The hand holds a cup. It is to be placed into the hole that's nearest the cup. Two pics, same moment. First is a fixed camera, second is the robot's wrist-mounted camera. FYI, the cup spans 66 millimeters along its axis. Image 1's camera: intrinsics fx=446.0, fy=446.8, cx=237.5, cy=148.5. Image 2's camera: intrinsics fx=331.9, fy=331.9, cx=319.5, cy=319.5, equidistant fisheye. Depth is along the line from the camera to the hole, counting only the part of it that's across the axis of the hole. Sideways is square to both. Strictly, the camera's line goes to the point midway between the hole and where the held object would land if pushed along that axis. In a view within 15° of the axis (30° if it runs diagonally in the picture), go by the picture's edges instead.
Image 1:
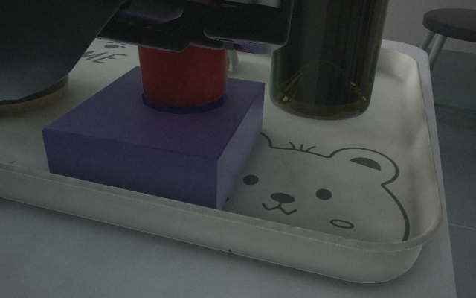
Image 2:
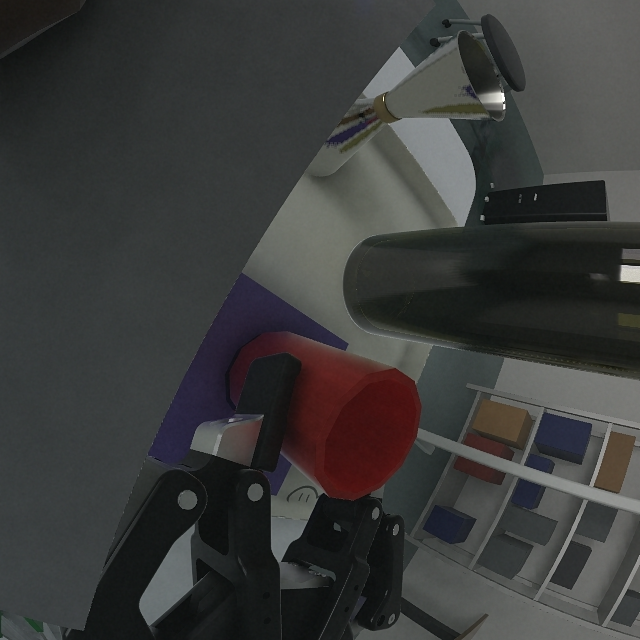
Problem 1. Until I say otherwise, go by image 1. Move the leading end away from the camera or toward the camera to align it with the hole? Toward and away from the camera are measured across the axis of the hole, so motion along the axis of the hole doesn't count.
Toward

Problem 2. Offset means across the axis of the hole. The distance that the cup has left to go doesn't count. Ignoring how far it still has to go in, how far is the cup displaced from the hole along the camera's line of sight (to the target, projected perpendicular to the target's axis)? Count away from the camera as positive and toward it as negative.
+1.9 mm

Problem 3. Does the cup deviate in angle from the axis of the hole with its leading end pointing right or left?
Right

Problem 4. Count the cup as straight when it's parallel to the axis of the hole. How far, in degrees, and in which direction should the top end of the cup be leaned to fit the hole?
2° to the right

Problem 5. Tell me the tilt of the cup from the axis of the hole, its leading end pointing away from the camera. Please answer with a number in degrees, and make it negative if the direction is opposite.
2

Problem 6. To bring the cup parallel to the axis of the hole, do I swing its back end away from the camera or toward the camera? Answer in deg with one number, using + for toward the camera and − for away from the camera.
-2

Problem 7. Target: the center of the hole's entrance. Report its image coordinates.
(184, 96)

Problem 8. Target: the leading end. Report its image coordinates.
(185, 88)

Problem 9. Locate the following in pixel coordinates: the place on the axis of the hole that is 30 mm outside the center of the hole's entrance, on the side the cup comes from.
(183, 40)

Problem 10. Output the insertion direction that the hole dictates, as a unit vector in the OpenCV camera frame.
[-0.04, 0.87, 0.49]

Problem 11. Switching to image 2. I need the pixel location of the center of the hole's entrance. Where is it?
(269, 380)

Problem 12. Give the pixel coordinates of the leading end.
(274, 379)

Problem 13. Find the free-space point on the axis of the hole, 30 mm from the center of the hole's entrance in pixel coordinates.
(306, 400)

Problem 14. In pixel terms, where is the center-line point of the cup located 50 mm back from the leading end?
(342, 420)

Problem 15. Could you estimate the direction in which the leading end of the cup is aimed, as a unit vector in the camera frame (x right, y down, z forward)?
[-0.57, -0.14, 0.81]

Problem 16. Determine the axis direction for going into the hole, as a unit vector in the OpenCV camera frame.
[-0.61, -0.11, 0.79]

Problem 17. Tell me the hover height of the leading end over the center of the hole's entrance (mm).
3.7 mm

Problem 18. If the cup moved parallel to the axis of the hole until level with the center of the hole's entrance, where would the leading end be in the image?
(270, 377)

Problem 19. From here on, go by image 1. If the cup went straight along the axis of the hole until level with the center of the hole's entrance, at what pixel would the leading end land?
(185, 94)
